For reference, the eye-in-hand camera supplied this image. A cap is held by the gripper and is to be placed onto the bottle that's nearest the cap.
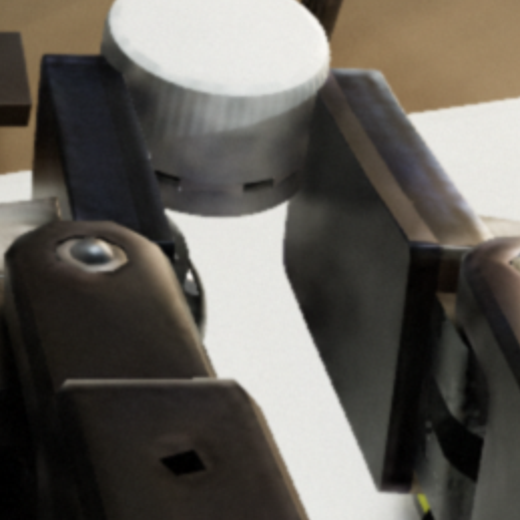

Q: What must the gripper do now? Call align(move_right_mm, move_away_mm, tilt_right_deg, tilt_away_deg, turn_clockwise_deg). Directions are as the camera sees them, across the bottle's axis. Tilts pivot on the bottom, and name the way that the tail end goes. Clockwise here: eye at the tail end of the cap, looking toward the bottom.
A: align(-5.0, 8.8, 5, -11, 0)
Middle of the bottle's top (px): (118, 249)
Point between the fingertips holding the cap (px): (199, 157)
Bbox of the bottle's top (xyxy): [48, 192, 188, 310]
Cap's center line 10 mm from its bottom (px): (212, 61)
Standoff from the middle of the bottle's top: 30.6 mm
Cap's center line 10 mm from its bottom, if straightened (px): (218, 77)
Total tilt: 12 degrees
